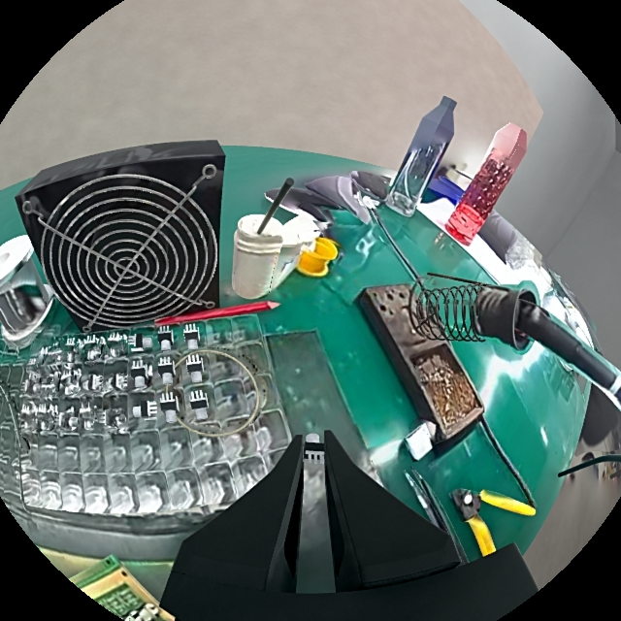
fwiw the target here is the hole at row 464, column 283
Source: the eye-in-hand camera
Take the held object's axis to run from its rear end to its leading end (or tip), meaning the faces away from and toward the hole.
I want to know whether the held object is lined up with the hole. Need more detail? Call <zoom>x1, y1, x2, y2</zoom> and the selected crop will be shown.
<zoom>250, 400, 370, 520</zoom>
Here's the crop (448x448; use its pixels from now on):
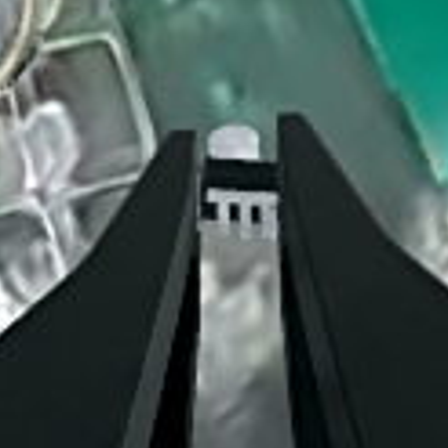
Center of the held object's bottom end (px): [227, 205]
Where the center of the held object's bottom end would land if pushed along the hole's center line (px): [183, 225]
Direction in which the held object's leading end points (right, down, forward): [-0.22, 0.82, 0.53]
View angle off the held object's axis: 27.0 deg
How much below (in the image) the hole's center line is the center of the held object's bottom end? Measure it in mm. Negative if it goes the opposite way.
-3.1
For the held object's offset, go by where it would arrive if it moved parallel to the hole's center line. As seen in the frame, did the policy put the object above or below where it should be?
Above
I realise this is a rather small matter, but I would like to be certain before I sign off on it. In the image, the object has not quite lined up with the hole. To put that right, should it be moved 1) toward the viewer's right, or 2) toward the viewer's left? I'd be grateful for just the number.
2
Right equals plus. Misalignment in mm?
9.2 mm
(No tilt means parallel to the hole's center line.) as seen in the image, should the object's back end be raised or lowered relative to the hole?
it should be lowered.
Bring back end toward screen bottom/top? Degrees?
Toward screen bottom, 16.0°
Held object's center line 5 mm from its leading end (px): [236, 190]
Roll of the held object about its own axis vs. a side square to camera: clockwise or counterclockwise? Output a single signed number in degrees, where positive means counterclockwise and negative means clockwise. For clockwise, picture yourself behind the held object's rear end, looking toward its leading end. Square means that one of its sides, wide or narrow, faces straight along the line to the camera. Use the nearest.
+27.6
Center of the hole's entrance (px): [123, 241]
